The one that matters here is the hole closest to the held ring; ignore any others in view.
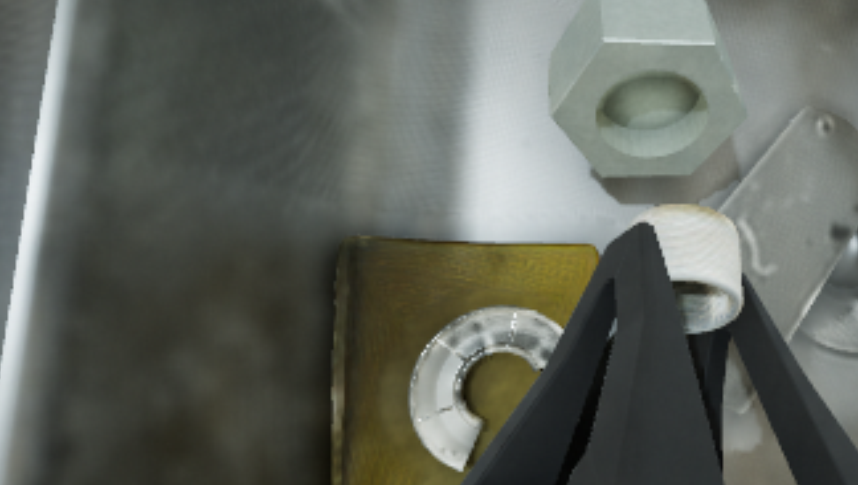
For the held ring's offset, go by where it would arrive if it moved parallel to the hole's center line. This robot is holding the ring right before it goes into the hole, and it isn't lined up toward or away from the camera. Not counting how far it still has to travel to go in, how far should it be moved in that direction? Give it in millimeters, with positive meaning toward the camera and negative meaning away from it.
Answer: +8.9 mm
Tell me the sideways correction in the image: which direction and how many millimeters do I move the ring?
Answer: Left, 2.4 mm
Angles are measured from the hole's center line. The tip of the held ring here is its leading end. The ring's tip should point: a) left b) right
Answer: a
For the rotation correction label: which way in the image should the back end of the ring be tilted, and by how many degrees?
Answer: Right, 9°
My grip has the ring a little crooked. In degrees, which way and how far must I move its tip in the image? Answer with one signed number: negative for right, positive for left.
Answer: 9°
